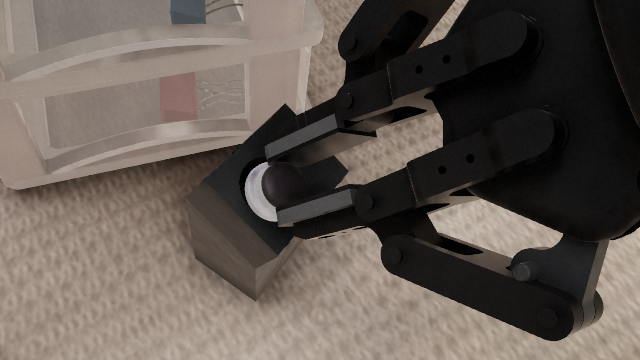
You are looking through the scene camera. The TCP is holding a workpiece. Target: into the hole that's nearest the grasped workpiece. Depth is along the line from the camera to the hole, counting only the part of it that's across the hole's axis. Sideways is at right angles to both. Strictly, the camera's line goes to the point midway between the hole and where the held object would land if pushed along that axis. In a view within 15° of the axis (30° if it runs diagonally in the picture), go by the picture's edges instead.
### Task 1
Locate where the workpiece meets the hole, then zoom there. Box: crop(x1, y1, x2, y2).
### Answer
crop(200, 130, 330, 260)
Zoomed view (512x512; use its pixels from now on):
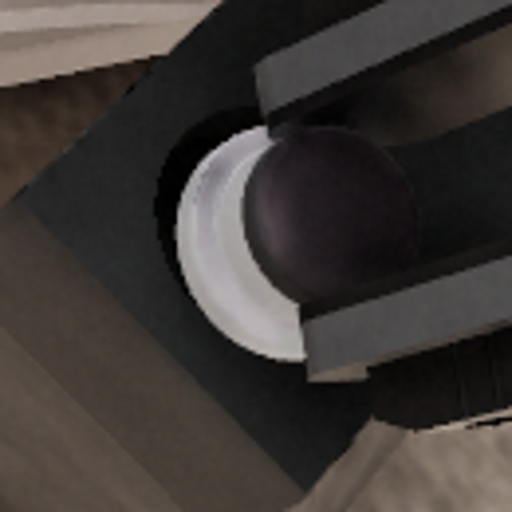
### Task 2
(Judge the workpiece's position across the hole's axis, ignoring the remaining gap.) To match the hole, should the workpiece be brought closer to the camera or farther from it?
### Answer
Farther
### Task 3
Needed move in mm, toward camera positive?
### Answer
-3.9 mm
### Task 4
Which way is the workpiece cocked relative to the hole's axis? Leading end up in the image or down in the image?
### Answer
Up
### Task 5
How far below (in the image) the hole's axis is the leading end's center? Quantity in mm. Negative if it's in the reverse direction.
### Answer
2.1
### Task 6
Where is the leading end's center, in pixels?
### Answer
(278, 247)
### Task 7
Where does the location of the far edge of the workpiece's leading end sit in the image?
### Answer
(356, 189)
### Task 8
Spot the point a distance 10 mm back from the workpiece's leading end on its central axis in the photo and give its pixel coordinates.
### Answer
(328, 221)
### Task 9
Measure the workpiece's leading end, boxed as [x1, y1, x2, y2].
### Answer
[172, 135, 379, 362]
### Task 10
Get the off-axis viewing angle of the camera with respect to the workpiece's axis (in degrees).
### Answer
32.0°
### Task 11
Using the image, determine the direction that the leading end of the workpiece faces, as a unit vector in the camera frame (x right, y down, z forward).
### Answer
[-0.54, 0.27, 0.80]
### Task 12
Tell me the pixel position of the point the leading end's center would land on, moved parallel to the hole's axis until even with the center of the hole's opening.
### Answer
(259, 261)
